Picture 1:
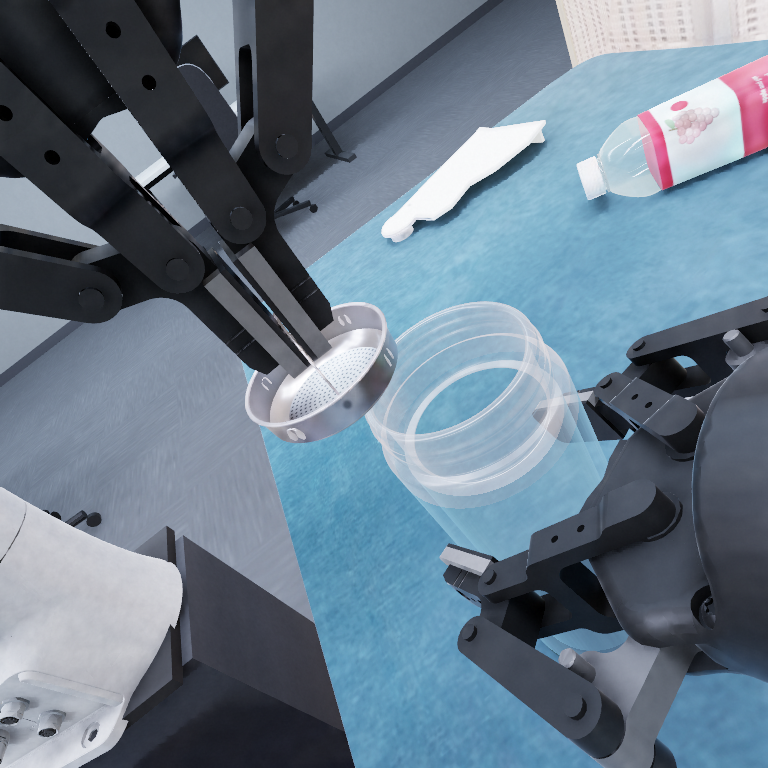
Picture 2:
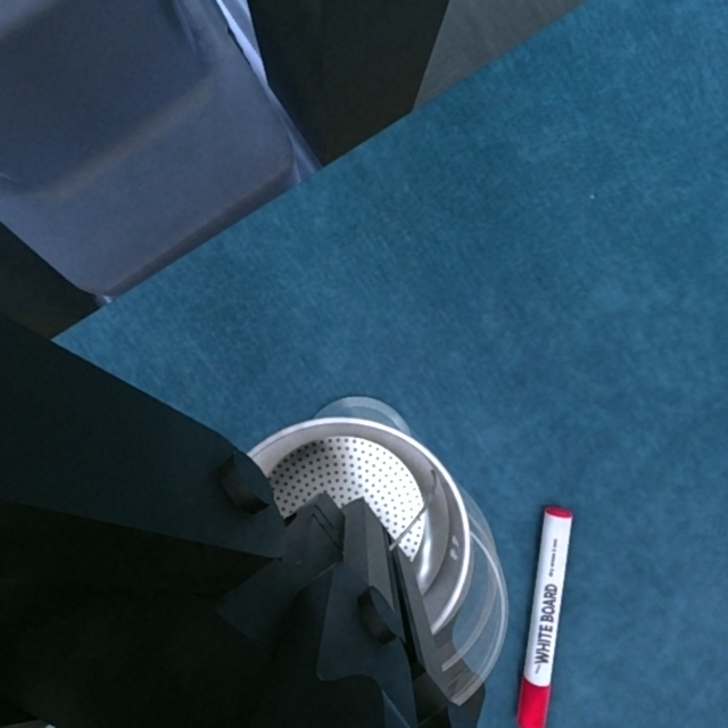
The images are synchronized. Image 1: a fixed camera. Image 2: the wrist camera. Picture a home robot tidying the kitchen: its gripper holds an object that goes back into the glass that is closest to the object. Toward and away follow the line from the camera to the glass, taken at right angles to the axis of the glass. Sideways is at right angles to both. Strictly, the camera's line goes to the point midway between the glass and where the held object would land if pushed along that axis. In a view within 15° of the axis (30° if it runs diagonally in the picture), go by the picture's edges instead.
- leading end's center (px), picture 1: (338, 390)
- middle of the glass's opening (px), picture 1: (441, 364)
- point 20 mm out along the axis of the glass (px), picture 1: (413, 320)
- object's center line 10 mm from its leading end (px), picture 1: (321, 369)
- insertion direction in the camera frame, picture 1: [0.49, 0.65, 0.58]
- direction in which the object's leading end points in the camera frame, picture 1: [0.48, 0.65, 0.59]
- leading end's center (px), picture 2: (339, 520)
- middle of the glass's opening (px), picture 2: (389, 615)
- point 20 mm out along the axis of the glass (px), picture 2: (400, 668)
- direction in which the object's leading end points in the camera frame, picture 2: [-0.06, -0.06, 1.00]
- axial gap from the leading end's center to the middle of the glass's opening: 13.0 mm
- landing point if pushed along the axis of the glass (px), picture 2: (338, 501)
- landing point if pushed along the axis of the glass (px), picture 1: (359, 415)
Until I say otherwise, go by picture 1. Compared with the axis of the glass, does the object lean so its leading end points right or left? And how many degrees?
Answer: 0°
